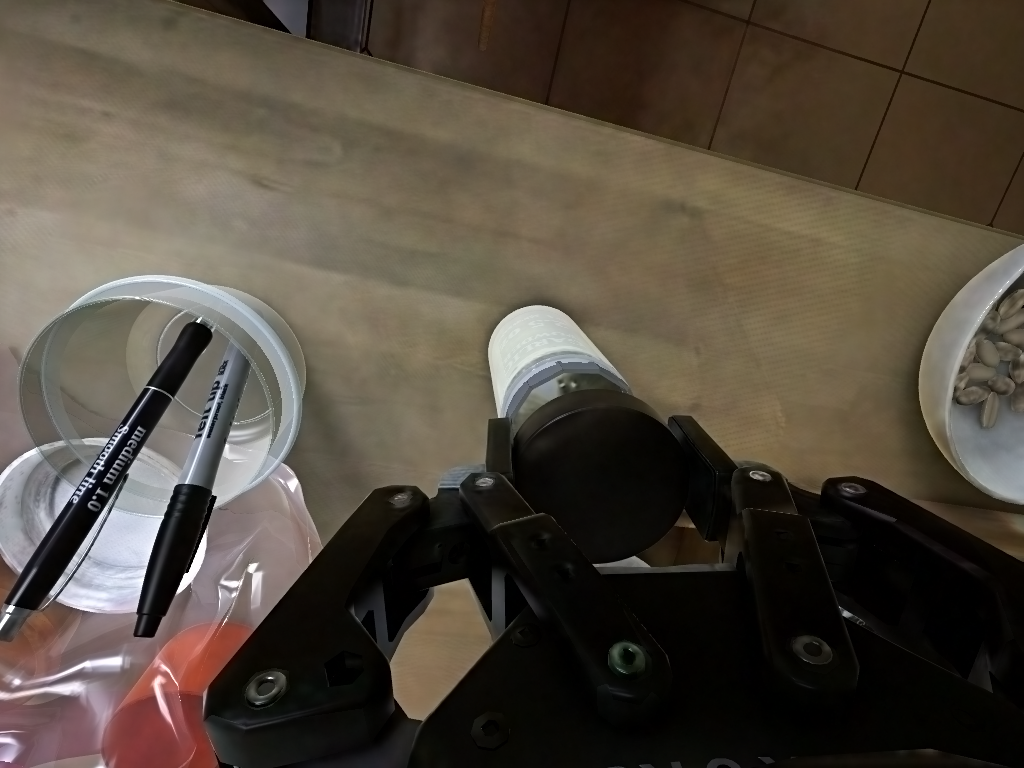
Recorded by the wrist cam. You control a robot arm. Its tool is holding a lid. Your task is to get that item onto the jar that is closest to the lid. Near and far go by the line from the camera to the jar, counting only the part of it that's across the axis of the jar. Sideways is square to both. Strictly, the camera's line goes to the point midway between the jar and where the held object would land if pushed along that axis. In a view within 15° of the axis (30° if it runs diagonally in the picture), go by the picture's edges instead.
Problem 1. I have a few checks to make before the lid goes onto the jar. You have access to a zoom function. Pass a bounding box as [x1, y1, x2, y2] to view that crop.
[470, 330, 740, 600]
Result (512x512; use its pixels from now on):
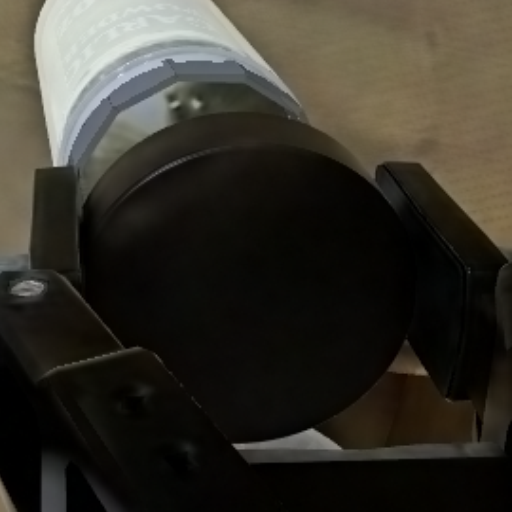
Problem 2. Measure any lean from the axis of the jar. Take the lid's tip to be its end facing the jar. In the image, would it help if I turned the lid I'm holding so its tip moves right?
No
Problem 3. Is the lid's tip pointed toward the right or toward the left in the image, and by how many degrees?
Toward the right, 4°
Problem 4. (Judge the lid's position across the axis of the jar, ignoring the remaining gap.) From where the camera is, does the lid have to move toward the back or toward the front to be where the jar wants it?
front
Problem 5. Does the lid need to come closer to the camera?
Yes.
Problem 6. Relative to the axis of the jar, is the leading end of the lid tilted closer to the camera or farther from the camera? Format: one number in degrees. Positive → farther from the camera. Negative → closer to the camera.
0
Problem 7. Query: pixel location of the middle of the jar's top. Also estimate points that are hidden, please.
[202, 198]
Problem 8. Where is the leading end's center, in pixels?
[231, 259]
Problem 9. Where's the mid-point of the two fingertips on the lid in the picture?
[217, 212]
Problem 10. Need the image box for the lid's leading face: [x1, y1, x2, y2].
[69, 110, 391, 393]
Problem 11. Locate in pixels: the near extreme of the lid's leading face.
[158, 127]
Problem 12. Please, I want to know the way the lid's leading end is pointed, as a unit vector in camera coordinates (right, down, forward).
[-0.04, -0.34, 0.94]
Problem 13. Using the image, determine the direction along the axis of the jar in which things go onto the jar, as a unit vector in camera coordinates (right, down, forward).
[-0.10, -0.30, 0.95]
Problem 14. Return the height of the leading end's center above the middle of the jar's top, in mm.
15.6 mm
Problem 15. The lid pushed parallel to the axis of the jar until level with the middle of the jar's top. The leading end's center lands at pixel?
[209, 219]
